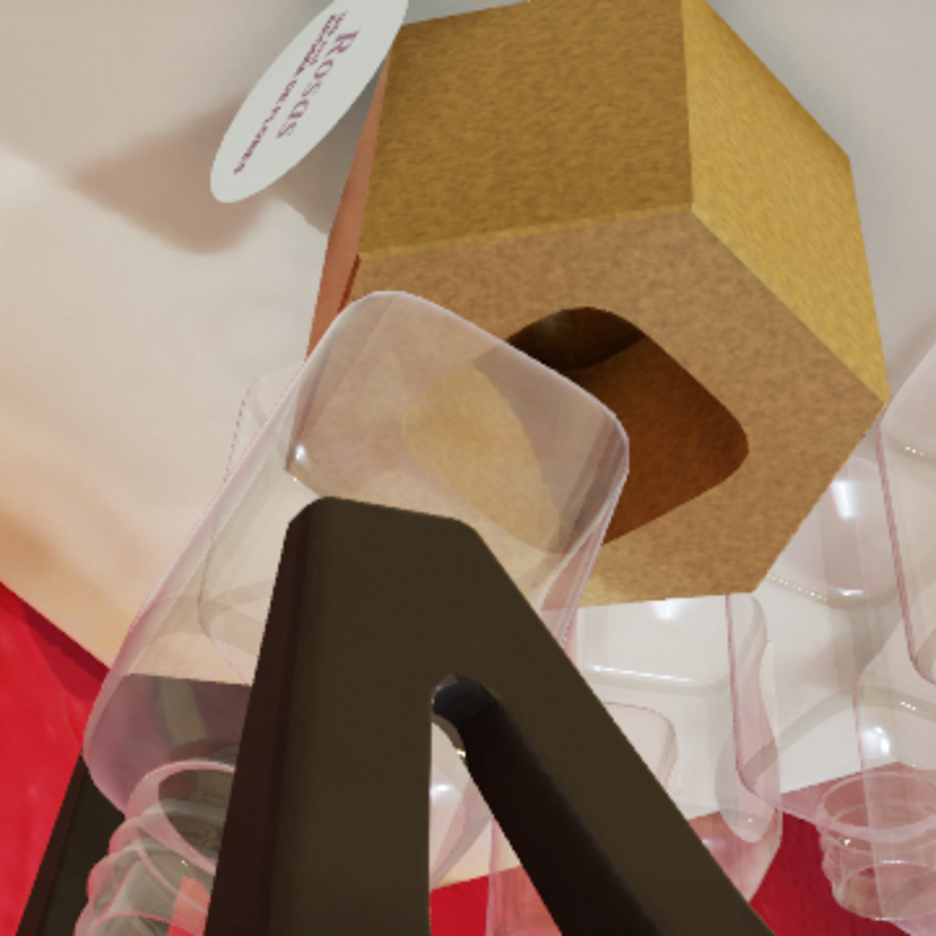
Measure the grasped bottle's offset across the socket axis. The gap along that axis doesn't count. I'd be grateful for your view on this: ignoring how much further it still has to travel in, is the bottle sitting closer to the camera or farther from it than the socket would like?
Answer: closer
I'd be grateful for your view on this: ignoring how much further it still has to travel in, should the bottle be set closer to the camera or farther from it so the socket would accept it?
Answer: farther
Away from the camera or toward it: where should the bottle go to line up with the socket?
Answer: Away from it
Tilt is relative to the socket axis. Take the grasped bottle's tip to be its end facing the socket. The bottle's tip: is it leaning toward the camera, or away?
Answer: away
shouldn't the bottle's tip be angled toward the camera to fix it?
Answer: yes
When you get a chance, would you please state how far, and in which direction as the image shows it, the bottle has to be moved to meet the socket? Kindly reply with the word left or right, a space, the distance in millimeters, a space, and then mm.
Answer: right 11.7 mm
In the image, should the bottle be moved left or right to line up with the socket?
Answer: Right
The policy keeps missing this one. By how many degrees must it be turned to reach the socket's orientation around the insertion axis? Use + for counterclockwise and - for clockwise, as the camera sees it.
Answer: -23°
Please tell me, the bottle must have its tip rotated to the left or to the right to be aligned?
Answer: To the left.
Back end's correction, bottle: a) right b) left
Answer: a
